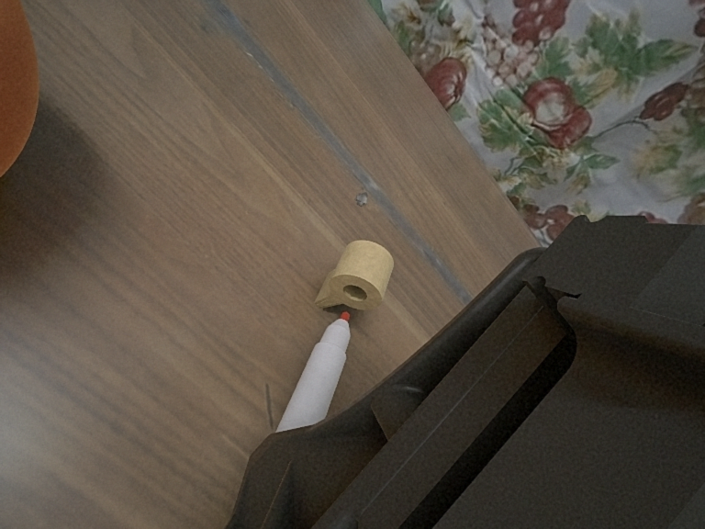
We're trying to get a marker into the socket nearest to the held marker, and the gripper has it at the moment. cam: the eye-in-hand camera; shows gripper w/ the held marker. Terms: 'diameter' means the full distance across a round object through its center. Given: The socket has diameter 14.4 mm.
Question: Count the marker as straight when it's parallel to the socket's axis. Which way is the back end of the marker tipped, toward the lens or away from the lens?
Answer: Toward the lens
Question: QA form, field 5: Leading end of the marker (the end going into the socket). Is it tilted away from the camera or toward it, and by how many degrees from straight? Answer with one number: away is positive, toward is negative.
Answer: 9°
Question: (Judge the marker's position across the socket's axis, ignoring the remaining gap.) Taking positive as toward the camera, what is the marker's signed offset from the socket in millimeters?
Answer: -2.2 mm
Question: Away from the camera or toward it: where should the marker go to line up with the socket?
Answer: Toward it
